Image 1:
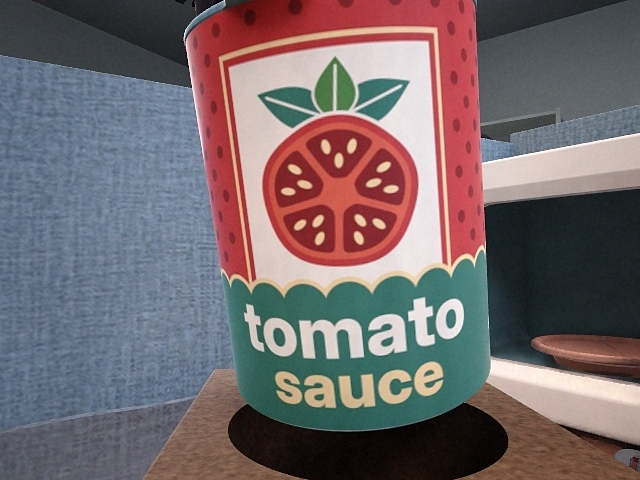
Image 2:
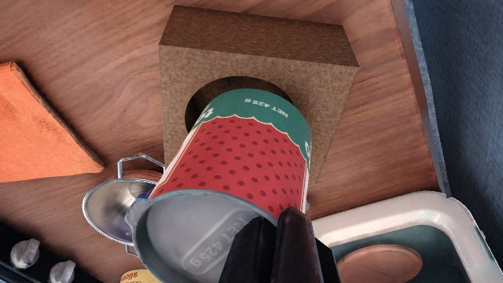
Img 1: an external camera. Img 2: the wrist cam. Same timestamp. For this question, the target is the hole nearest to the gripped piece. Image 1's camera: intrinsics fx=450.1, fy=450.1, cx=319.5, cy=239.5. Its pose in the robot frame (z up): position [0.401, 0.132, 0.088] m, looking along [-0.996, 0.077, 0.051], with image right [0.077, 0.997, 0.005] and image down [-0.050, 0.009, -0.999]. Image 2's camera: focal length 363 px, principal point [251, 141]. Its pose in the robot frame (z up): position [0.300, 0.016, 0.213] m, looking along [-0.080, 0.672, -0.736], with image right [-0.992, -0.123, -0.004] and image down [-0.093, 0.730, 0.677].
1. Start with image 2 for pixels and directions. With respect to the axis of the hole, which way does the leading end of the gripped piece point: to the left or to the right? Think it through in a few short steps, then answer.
Leading end at [253, 139]
50 mm back along its center line: [232, 200]
If it were straight, that would be at [253, 213]
The difference has a component of 21.0 px to the left
At about 2.21 px/mm, that's 21.0 / 2.21 = 9.5 mm
Its rear end leans asin(9.5 / 50) = 11° that way, so its leading end points to the right
=> right
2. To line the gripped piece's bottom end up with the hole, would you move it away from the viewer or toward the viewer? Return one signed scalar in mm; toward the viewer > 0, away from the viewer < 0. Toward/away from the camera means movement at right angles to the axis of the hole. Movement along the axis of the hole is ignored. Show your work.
Image 2: leading end at [253, 139], hole at [241, 123]
Image 1: leading end at [359, 360], hole at [363, 420]
Let g be the gap along the axis, d the offset away from image 2's camera, and s the offset to the right in image 2
s ≈ 7.3 mm
In image 2 it looks 8.9 mm out along the axis: 0.64 g + 0.77 d - 0.02 s = 8.9
In image 1 it looks 14.5 mm out along the axis: 0.95 g + 0.09 d + 0.31 s = 14.5
Solving: g = 12.8 mm, d = 1.1 mm
=> 1.1
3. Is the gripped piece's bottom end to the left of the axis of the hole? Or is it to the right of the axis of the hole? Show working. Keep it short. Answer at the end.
Leading end at [253, 139], hole at [241, 123]
Gap along the axis ≈ 12.8 mm
Pushed straight in, it lands at [253, 125]
Its miss has a component of 12.4 px to the right
Scale that way ≈ 1.71 px/mm
Offset = 12.4 / 1.71 = 7.3 mm
=> right
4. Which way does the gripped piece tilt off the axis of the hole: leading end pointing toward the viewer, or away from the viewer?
away
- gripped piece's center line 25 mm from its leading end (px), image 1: [350, 268]
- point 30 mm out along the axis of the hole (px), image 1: [363, 296]
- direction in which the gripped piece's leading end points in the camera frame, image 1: [0.11, 0.98, 0.16]
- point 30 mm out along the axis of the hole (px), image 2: [239, 160]
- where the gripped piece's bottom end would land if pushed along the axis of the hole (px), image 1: [359, 410]
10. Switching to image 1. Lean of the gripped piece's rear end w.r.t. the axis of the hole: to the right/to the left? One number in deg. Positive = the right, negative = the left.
-5
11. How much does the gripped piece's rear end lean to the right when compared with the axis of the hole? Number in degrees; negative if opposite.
-5
